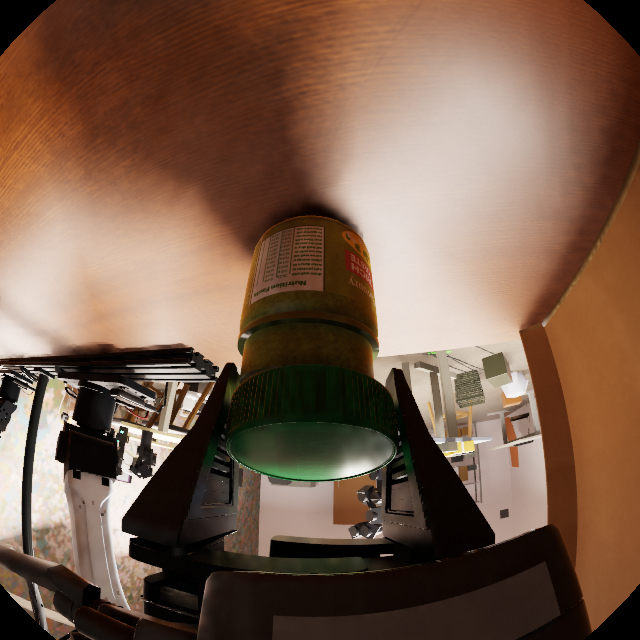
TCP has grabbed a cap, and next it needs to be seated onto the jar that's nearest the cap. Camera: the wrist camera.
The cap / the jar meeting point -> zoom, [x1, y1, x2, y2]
[170, 290, 460, 580]
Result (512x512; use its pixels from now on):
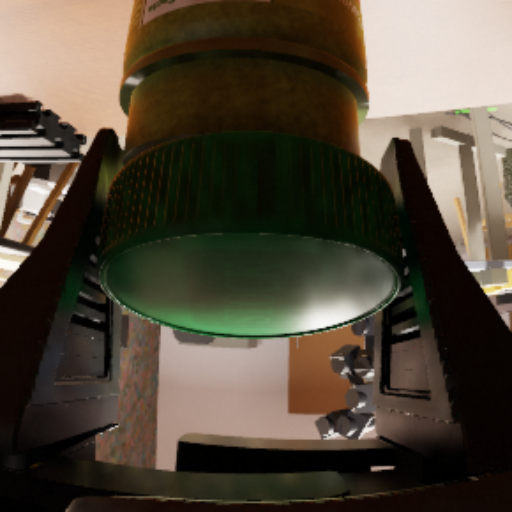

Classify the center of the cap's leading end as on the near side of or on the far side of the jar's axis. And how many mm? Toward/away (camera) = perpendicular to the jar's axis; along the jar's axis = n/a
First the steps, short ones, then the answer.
Leading end at [251, 219], jar at [242, 176]
Gap along the axis ≈ 12.0 mm
Pushed straight on, it lands at [252, 171]
Its miss has a component of 5.5 px to the near side
Scale that way ≈ 1.16 px/mm
Offset = 5.5 / 1.16 = 4.7 mm
Final answer: Near side, 4.7 mm

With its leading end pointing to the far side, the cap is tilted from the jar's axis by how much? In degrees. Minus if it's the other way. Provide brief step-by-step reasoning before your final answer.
If it were straight, the cap would be seen about 78° from end-on
It's seen about 61° from end-on
Its tail end leans 78 - 61 = 17° to the near side, so its leading end points to the far side
Final answer: 17

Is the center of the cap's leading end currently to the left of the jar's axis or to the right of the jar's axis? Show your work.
Leading end at [251, 219], jar at [242, 176]
Gap along the axis ≈ 12.0 mm
Pushed straight on, it lands at [252, 171]
Its miss has a component of 10.0 px right
Scale that way ≈ 4.06 px/mm
Offset = 10.0 / 4.06 = 2.5 mm
Final answer: Right
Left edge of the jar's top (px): [123, 170]
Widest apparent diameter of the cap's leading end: 286 px
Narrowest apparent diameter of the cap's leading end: 145 px
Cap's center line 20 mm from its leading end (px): [249, 299]
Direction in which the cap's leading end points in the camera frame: [0.00, -0.67, 0.75]
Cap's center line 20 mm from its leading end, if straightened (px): [249, 304]
